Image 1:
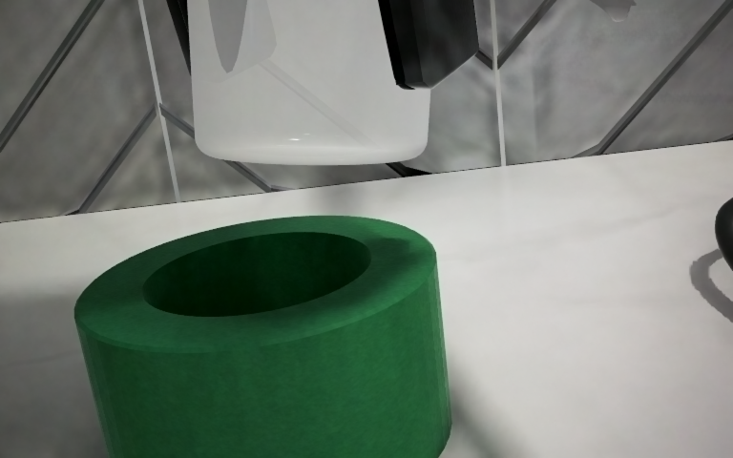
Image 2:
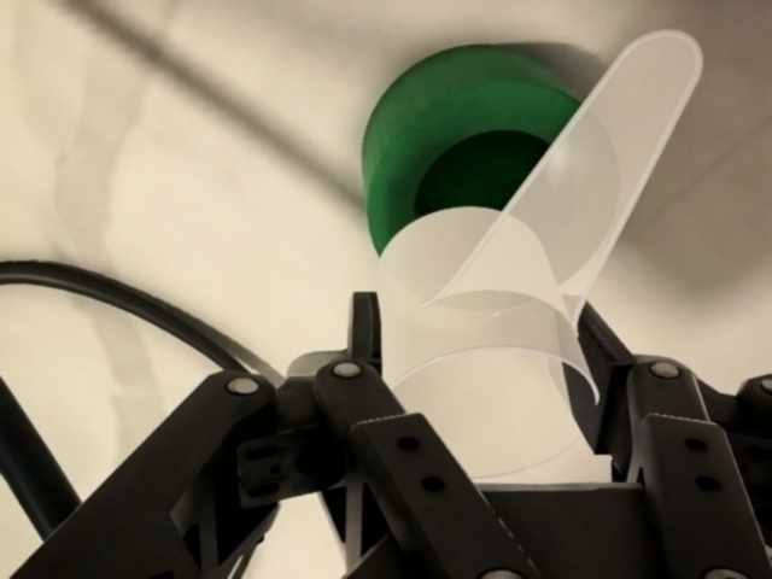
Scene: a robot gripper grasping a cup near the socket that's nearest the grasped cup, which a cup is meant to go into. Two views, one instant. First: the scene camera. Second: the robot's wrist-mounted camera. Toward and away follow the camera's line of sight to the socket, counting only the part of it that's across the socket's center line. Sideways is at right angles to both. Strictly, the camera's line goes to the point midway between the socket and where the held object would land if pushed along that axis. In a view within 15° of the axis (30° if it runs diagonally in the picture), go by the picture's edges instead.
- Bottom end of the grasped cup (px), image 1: (312, 155)
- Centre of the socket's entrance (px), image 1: (258, 269)
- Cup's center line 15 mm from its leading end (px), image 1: (312, 76)
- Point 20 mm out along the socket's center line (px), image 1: (242, 174)
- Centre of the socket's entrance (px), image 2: (494, 208)
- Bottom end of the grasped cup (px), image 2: (459, 268)
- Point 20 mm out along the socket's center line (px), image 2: (510, 243)
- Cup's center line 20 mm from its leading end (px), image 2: (469, 324)
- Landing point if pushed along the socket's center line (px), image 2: (446, 227)
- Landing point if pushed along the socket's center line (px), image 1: (327, 266)
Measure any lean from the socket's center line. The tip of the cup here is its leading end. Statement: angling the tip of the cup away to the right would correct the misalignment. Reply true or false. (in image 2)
false
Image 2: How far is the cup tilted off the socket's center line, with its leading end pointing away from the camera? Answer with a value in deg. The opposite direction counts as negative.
-9
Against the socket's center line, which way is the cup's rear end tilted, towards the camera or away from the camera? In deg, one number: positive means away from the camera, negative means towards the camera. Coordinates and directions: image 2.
9
